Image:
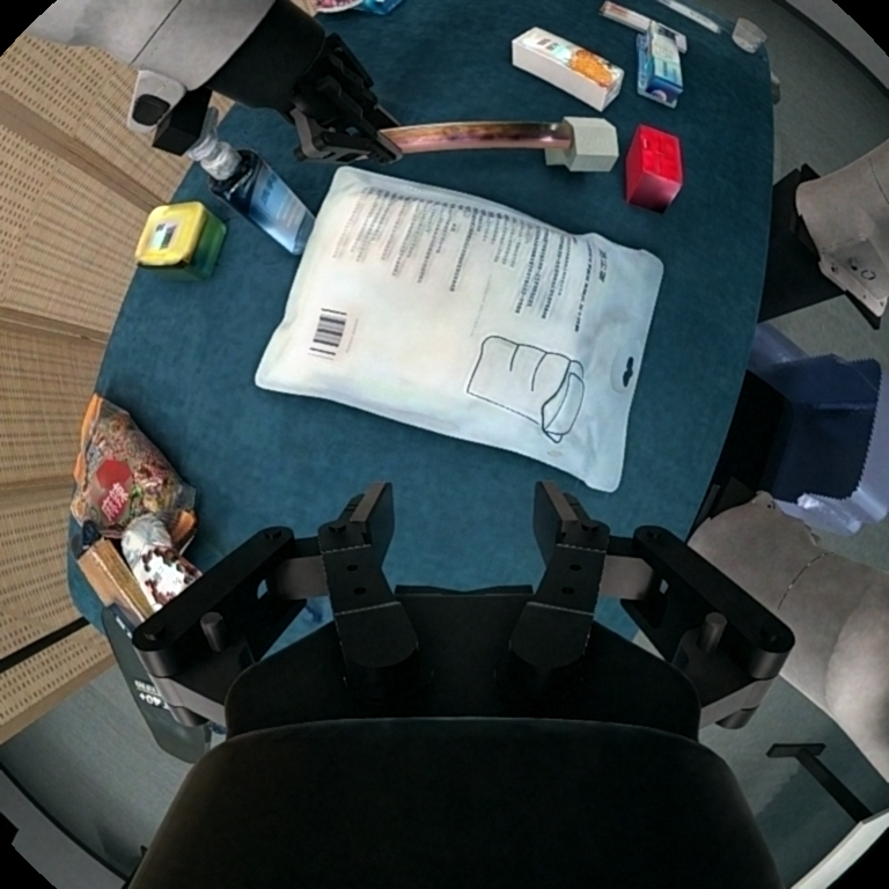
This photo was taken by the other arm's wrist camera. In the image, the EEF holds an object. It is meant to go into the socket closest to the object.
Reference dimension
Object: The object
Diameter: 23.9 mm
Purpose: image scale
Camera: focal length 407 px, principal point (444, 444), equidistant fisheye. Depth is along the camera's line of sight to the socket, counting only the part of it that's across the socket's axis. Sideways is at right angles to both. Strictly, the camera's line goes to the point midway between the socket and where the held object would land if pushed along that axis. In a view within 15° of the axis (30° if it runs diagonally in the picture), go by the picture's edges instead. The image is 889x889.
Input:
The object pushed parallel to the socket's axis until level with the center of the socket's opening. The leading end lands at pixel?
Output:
(569, 136)
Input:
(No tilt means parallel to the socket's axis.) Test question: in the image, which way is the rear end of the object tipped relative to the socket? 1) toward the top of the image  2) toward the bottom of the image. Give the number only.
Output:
1
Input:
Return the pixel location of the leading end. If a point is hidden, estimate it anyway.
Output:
(567, 136)
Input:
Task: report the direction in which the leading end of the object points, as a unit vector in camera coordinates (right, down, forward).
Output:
[1.00, -0.07, -0.03]
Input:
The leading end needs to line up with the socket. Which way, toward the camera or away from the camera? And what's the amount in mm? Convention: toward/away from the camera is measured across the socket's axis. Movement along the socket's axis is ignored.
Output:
Can't tell exactly from this view: probably between 3.0 mm toward and 11.0 mm away. I'd look again from closer, or from another side.
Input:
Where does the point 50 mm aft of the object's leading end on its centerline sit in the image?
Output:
(510, 134)
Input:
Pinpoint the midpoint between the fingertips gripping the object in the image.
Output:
(388, 141)
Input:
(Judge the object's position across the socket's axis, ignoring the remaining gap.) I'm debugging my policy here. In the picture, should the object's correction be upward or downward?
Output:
Downward
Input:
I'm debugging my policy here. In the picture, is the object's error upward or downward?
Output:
Upward
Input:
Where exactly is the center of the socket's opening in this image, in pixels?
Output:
(566, 143)
